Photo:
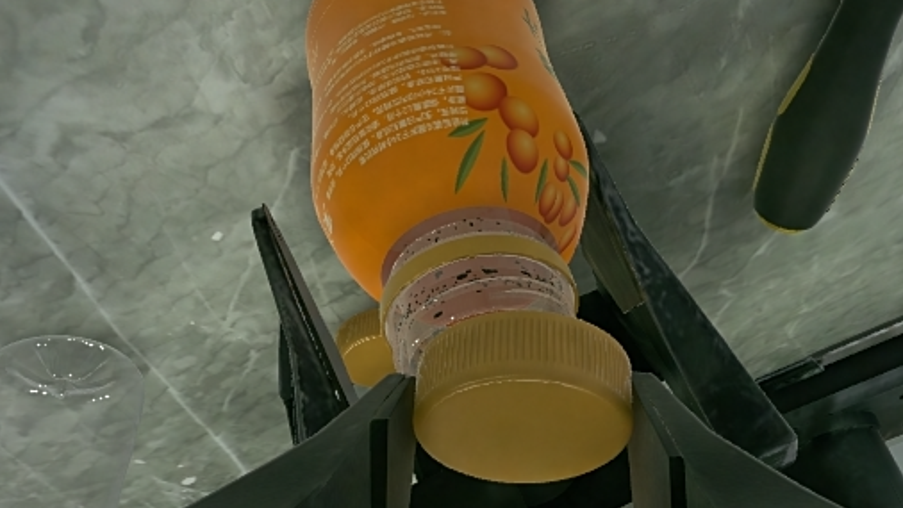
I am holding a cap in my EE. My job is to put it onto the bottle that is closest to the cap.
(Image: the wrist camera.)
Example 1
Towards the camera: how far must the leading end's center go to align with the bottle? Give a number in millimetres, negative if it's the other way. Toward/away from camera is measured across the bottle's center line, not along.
-0.7
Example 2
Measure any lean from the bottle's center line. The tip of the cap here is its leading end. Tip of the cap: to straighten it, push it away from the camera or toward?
Toward
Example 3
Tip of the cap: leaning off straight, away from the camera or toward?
Away
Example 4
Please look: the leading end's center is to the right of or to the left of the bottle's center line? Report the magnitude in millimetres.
5.7 mm right
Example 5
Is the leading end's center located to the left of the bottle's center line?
no
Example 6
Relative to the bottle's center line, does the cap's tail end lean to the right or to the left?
left
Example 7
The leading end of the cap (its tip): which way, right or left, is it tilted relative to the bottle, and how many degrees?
Right, 12°
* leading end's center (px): (524, 376)
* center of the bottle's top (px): (490, 361)
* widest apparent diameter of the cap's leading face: 213 px
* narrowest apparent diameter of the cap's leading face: 120 px
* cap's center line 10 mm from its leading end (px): (523, 421)
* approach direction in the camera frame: [-0.22, -0.76, 0.61]
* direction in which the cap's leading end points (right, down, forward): [-0.02, -0.76, 0.65]
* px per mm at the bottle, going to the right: 5.2
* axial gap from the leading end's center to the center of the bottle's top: 5.5 mm
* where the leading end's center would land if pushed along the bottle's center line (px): (519, 352)
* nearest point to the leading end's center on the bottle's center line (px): (495, 384)
